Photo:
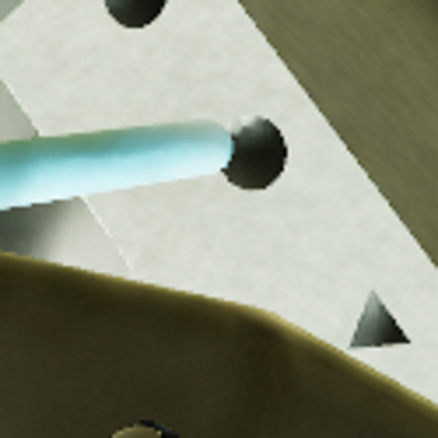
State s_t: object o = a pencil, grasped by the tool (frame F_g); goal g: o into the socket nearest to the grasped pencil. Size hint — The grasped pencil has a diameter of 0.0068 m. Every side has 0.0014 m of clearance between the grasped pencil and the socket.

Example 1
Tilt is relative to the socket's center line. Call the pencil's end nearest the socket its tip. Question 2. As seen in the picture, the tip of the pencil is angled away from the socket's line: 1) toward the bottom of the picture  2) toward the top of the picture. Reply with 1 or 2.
2
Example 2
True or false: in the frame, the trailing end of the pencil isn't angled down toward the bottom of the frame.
False
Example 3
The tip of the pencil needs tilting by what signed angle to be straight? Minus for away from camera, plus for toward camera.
+4°
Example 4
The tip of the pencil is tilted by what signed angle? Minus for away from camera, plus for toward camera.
-4°
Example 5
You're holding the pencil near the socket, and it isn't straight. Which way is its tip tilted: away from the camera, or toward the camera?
away
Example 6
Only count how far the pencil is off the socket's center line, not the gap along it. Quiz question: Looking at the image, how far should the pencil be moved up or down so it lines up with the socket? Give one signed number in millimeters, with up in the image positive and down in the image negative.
-0.8 mm
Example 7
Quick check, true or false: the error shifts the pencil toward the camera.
True
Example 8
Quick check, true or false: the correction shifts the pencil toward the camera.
False
